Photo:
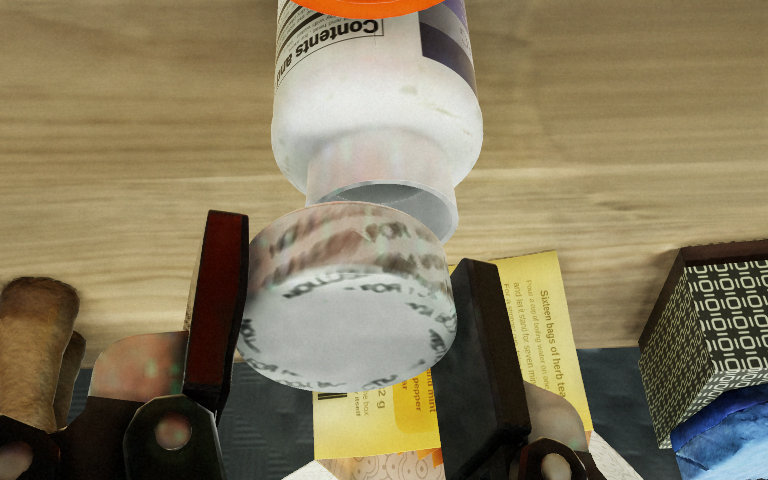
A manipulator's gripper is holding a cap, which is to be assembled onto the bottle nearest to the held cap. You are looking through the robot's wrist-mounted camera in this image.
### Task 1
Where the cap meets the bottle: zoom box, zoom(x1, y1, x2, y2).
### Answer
zoom(150, 20, 580, 450)
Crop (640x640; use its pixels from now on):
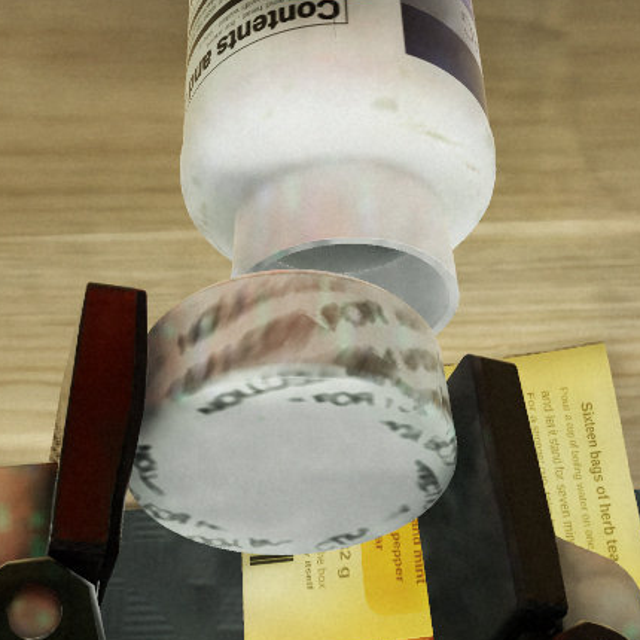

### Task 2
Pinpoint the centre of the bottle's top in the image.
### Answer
[344, 306]

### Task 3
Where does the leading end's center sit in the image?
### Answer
[290, 366]

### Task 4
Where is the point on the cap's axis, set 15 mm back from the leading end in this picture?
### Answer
[293, 464]

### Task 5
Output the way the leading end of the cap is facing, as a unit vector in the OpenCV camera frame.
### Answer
[-0.06, -0.76, 0.65]

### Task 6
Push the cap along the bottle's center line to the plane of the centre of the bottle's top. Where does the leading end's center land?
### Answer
[289, 298]

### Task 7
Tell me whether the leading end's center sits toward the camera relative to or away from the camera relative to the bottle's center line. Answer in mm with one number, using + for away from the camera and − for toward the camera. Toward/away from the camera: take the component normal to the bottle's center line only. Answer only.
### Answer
-2.5

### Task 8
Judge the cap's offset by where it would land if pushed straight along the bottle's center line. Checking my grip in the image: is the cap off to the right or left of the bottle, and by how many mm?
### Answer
Left, 7.3 mm

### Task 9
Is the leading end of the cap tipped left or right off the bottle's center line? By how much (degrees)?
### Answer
Left, 1 degree

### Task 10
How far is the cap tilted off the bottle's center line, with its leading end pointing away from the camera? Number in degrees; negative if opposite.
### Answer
9

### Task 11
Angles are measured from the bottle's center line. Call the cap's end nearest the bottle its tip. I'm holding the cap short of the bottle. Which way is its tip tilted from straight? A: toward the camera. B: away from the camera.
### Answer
B

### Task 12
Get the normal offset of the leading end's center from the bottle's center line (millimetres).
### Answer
7.8 mm
